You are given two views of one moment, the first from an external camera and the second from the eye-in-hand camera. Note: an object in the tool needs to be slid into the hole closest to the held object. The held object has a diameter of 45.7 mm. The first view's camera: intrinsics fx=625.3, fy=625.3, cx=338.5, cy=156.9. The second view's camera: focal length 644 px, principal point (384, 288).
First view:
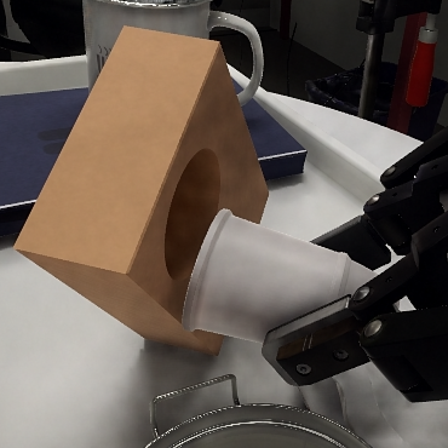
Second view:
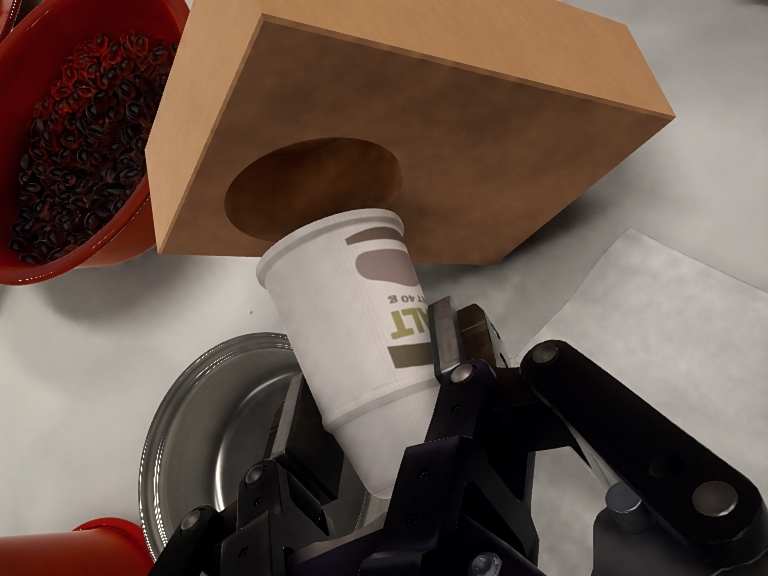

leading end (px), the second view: (329, 249)
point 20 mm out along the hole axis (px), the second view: (331, 259)
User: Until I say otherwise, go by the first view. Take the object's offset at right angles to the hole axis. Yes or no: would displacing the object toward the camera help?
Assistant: Yes
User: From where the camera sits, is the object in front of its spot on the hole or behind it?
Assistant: behind
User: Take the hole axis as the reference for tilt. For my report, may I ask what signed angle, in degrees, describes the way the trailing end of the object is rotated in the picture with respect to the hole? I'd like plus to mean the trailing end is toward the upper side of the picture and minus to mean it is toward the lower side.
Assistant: -4°
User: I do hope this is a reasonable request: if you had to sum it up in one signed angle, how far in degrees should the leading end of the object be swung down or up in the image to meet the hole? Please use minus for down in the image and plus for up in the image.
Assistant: -4°
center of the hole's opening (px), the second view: (316, 196)
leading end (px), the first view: (204, 267)
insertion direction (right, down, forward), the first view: [-0.97, -0.18, 0.14]
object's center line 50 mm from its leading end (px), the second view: (392, 406)
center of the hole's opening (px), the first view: (195, 214)
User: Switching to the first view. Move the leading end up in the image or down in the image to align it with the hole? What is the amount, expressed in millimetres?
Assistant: up, 18.3 mm
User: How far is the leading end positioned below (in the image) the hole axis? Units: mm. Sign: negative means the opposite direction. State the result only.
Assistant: 18.3
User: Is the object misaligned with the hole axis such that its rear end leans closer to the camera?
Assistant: no
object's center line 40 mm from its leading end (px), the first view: (309, 298)
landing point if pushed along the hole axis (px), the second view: (324, 229)
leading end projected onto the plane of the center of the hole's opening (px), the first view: (187, 263)
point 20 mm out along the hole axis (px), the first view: (246, 225)
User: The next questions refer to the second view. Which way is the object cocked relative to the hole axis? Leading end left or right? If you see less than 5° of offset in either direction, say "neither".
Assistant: left
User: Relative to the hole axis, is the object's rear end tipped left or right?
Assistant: right
